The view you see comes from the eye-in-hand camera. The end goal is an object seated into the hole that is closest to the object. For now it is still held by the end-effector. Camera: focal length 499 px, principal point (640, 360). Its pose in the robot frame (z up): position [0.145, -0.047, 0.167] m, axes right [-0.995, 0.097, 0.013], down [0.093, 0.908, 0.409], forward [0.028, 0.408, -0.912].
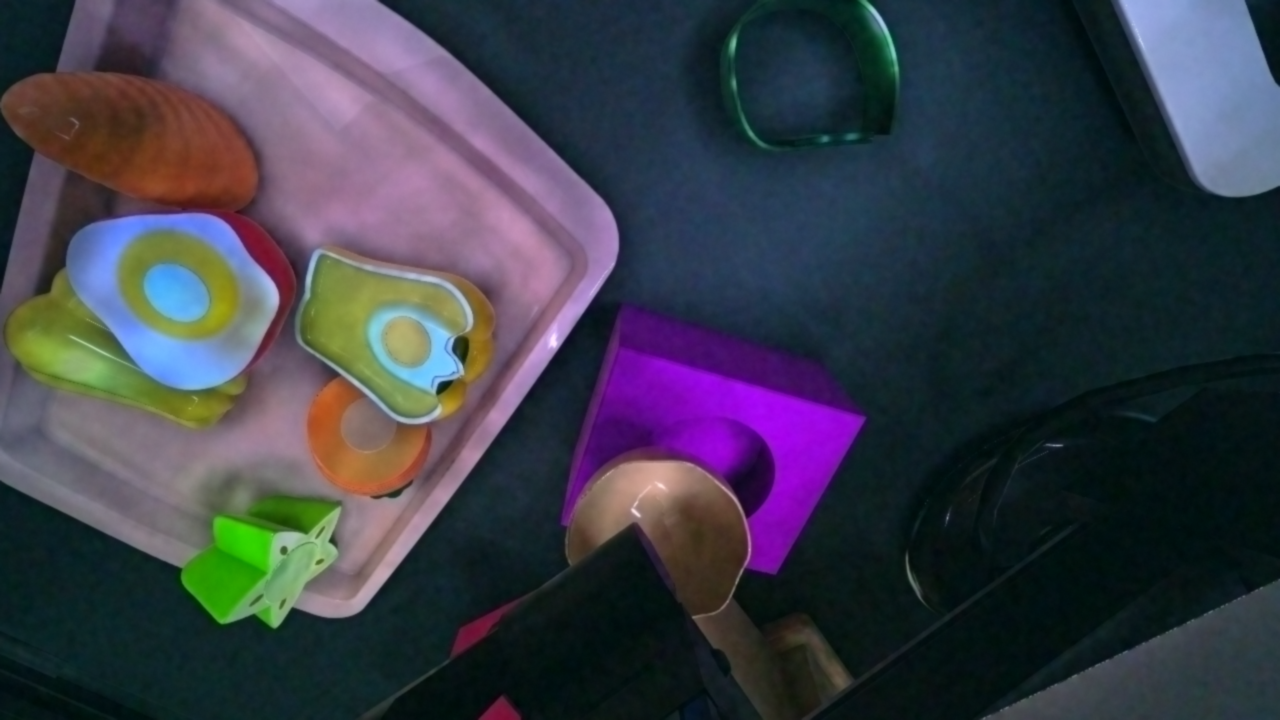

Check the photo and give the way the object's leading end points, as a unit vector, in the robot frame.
[-0.02, 0.25, -0.97]

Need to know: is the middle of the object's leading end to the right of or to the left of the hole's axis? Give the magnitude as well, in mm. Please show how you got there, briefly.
Leading end at (657, 494), hole at (702, 477)
Gap along the axis ≈ 5.4 mm
Pushed straight in, it lands at (656, 482)
Its miss has a component of 46.7 px to the left
Scale that way ≈ 3.22 px/mm
Offset = 46.7 / 3.22 = 14.5 mm
So: Left, 14.5 mm

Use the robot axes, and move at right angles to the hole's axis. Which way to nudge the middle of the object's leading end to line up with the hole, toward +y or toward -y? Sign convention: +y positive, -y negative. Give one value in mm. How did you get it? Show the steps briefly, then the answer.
Move to the right ≈ 14.5 mm, along [-1.00, -0.04, 0.00]
Move further from the camera ≈ 0.4 mm, along [-0.04, 1.00, 0.00]
y: 14.5 × -0.04 + 0.4 × 1.0 = -0.2 mm
So: -0.2

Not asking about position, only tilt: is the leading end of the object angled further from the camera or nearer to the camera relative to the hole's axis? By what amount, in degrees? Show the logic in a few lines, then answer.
If it were straight, the object would be seen about 39° from end-on
It's seen about 25° from end-on
Its tail end leans 39 - 25 = 14° nearer to the camera, so its leading end points further from the camera
So: Further, 14°

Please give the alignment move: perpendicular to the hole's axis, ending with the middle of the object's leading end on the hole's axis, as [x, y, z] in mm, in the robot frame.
[-14.5, -0.3, 0.0]
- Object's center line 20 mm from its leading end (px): (657, 527)
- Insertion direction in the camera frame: [-0.01, -0.41, 0.91]
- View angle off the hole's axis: 38°
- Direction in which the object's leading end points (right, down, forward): [0.03, -0.17, 0.98]
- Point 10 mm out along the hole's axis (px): (707, 499)
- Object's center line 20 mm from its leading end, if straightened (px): (660, 543)
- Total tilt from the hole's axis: 14°
